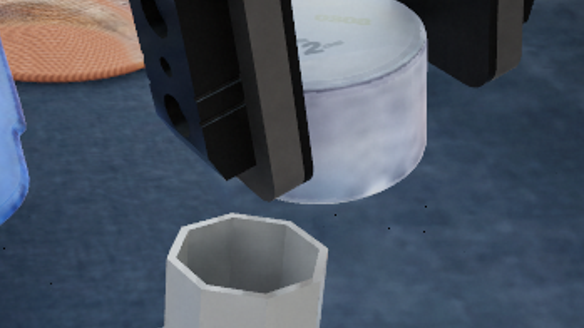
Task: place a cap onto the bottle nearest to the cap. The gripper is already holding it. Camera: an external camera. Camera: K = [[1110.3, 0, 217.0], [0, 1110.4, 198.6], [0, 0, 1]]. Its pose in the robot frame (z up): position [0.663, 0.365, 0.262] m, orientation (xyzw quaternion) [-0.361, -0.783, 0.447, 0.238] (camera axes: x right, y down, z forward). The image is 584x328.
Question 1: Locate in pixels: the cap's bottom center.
(324, 148)
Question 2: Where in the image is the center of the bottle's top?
(249, 252)
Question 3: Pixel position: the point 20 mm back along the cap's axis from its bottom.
(317, 40)
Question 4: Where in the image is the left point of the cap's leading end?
(224, 151)
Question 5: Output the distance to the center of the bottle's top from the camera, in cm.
18.6 cm
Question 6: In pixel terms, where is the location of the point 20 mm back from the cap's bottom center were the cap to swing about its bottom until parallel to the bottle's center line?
(336, 33)
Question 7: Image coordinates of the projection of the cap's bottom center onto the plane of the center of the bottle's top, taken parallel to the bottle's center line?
(314, 238)
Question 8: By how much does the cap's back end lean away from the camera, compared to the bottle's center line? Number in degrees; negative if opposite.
-7.9
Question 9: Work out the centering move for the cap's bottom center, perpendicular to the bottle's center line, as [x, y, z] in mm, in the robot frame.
[11.2, -5.5, 0.0]
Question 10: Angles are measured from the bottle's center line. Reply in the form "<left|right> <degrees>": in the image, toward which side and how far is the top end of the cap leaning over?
left 8.2
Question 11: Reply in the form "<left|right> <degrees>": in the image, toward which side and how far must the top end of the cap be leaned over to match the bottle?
right 8.2
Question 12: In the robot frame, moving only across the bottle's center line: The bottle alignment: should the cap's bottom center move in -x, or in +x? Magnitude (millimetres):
+x, 11.2 mm
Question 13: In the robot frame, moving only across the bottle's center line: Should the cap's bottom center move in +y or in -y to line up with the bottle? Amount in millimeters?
-y, 5.5 mm
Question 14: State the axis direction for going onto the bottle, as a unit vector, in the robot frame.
[0.00, 0.00, -1.00]
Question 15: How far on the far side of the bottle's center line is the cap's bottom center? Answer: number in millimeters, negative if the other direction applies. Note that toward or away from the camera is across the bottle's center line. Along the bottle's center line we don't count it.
6.4
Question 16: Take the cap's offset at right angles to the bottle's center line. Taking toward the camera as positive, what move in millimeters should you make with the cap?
6.4 mm
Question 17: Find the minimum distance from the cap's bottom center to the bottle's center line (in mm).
12.5 mm
